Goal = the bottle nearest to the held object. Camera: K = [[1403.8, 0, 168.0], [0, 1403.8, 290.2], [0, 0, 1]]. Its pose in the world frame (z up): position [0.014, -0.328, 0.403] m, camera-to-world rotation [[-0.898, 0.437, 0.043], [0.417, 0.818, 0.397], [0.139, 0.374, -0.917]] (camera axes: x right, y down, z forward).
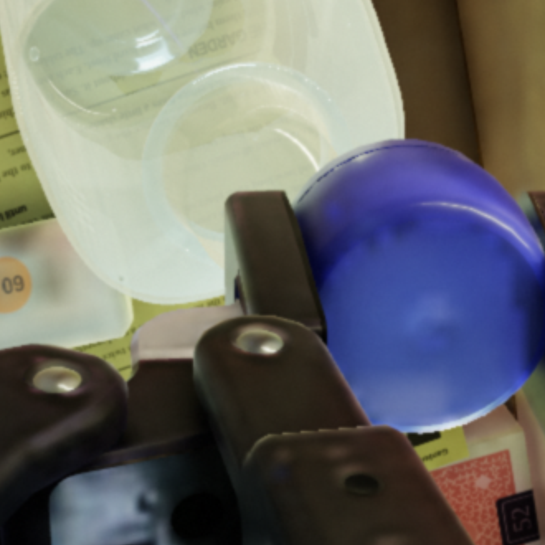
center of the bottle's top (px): x=274, y=207
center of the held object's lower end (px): x=392, y=246
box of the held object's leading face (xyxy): [277, 135, 508, 348]
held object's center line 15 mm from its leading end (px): x=415, y=299
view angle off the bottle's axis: 22.4°
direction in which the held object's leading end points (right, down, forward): [-0.03, -0.43, 0.90]
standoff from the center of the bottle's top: 28.1 mm
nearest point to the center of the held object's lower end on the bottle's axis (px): x=321, y=280
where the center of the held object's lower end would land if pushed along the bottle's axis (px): x=335, y=177

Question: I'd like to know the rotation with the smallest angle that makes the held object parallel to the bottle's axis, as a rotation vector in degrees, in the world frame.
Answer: [0, -7, 0]

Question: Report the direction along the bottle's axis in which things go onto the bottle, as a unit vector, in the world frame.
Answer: [0.00, 0.00, -1.00]

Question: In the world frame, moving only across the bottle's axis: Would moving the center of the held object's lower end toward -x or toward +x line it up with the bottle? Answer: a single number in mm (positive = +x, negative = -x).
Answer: 9.7

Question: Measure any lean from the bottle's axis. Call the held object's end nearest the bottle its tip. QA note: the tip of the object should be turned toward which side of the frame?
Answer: Left

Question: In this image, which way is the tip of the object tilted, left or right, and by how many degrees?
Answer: Right, 6.2 degrees

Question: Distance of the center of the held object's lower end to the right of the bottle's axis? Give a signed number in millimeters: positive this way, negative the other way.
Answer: 8.8

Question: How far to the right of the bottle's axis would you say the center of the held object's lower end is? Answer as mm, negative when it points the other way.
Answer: 8.8

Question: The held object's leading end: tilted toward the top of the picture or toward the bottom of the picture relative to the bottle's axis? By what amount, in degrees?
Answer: up, 3.4°

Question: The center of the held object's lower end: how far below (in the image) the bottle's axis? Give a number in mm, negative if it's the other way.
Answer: -4.1

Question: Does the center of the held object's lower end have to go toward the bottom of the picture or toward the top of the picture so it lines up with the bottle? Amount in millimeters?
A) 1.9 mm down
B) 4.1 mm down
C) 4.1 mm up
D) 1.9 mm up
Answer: B
